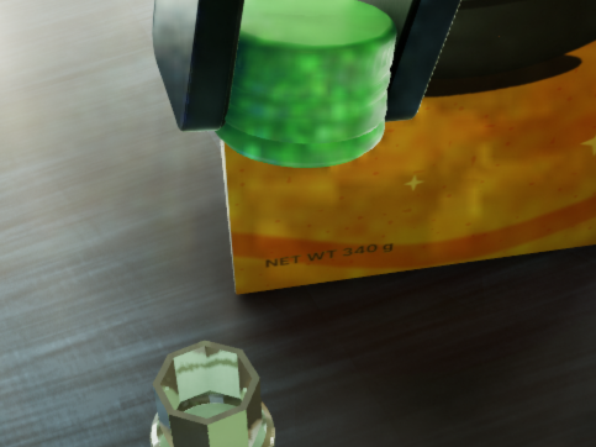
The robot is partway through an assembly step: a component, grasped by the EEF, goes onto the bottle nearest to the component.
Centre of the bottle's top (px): [206, 381]
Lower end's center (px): [295, 134]
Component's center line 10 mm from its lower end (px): [301, 71]
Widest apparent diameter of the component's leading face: 168 px
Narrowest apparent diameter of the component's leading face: 71 px
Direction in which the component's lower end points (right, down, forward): [0.00, 0.83, 0.56]
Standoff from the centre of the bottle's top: 55.2 mm
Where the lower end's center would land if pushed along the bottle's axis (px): [297, 363]
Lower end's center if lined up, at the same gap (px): [179, 155]

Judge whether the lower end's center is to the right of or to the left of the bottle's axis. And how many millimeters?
Right, 17.7 mm

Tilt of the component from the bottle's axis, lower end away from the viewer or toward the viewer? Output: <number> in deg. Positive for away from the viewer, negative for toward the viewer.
-12

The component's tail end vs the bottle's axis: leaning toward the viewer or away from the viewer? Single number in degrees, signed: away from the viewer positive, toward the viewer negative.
12

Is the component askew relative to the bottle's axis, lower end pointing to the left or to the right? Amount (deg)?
Left, 6 degrees

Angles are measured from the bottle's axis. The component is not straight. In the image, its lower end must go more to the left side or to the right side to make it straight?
right

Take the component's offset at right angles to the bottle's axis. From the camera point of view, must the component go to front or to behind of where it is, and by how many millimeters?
To front, 3.1 mm
